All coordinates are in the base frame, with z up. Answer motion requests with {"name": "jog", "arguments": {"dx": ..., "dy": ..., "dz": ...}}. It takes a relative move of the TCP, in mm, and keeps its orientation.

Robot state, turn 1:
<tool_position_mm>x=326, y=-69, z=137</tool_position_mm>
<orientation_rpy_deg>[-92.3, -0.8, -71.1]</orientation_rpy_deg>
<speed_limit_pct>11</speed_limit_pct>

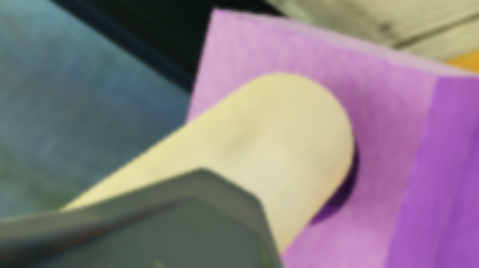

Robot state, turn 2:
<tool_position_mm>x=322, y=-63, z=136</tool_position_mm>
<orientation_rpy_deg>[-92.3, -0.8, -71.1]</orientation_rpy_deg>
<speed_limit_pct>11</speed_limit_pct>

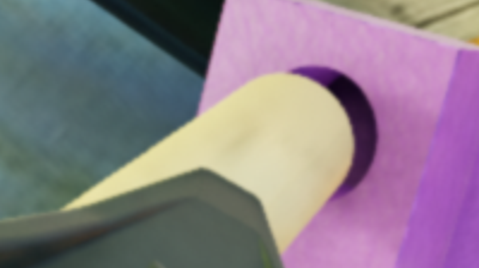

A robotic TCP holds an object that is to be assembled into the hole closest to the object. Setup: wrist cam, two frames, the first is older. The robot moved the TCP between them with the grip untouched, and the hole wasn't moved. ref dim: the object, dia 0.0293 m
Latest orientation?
[-92.3, -0.8, -71.1]

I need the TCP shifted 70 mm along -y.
{"name": "jog", "arguments": {"dx": 0, "dy": -70, "dz": 0}}

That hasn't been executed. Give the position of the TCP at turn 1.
x=326, y=-69, z=137
